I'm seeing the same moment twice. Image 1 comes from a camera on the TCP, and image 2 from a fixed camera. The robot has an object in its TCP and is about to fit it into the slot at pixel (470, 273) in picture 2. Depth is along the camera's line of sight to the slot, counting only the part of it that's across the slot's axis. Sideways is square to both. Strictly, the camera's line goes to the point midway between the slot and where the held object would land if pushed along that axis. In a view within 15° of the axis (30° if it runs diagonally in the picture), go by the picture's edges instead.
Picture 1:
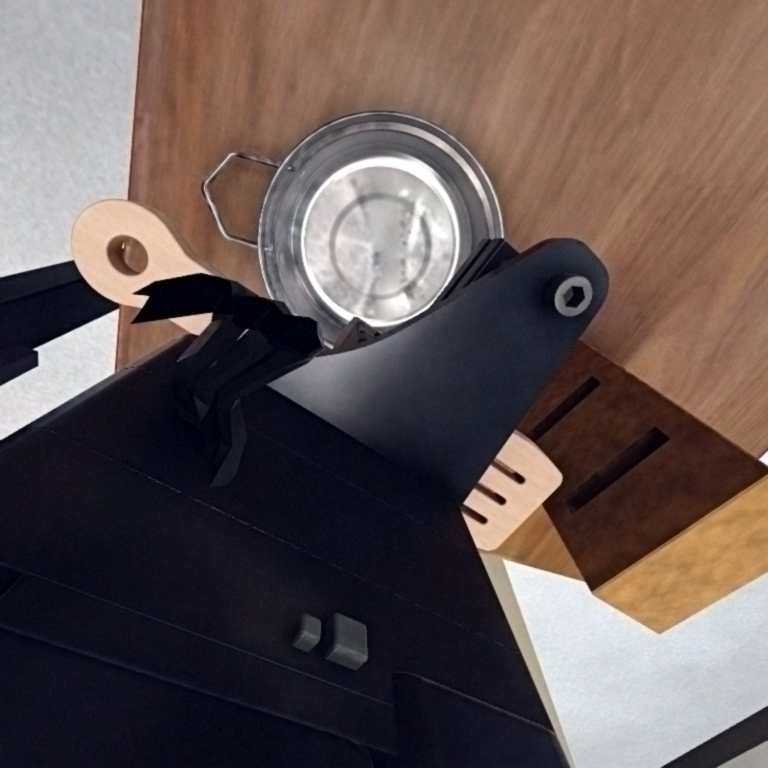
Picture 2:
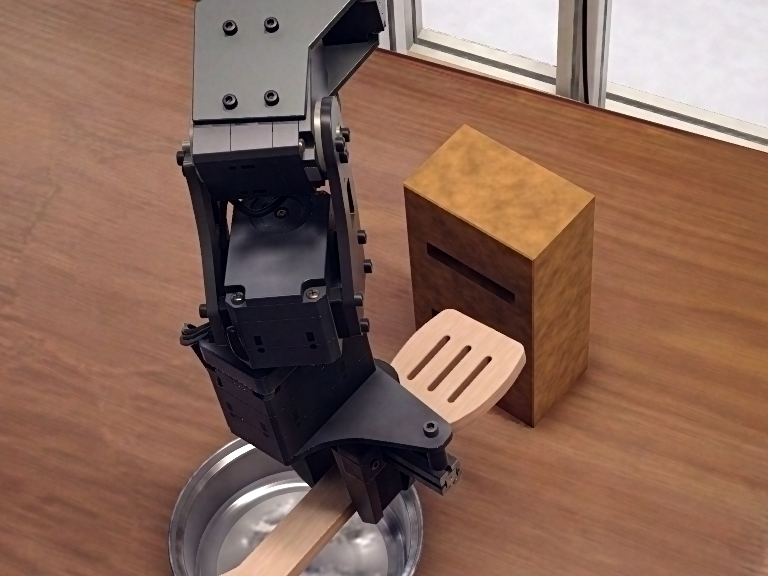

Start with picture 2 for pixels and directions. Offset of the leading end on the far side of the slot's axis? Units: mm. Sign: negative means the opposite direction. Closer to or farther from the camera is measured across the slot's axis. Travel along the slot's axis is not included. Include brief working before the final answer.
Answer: Picture 2: leading end at (488, 331), slot at (470, 273)
Picture 1: leading end at (524, 511), slot at (612, 471)
Let g be the gap along the axis, d the offset away from picture 2's camera, and s the offset to the right in picture 2
s ≈ 20.4 mm
In picture 2 it looks 10.5 mm out along the axis: 0.88 g + 0.47 d - 0.01 s = 10.5
In picture 1 it looks 29.7 mm across the axis (down is positive): -0.58 d + 0.82 s = 29.7
Solving: g = 24.1 mm, d = -22.4 mm
Final answer: -22.4
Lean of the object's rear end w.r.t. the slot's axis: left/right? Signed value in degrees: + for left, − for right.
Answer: -1
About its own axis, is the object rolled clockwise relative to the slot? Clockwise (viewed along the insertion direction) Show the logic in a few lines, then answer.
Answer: Across its leading end, its midline runs from (451, 311) to (527, 351)
Matched to the slot, that would run from (450, 308) to (527, 354)
So it's rolled about 7° counterclockwise
Final answer: No
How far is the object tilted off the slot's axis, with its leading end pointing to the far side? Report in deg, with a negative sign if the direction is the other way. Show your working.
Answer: If it were straight, the object would be seen about 63° from end-on
It's seen about 64° from end-on
Its rear end leans 64 - 63 = 1° to the far side, so its leading end points to the near side
Final answer: -1
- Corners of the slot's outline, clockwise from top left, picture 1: (562, 499), (654, 426), (670, 438), (572, 514)
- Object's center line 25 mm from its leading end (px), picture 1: (472, 477)
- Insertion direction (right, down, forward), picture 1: [0.79, 0.54, 0.30]
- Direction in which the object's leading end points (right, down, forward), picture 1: [0.79, 0.55, 0.27]
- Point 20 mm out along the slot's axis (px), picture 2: (438, 306)
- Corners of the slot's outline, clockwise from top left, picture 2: (426, 241), (514, 294), (514, 306), (427, 254)
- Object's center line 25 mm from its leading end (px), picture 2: (447, 376)
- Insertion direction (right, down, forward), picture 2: [0.64, -0.63, 0.44]
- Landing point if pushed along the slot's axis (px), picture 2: (528, 290)
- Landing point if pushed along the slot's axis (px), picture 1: (568, 540)
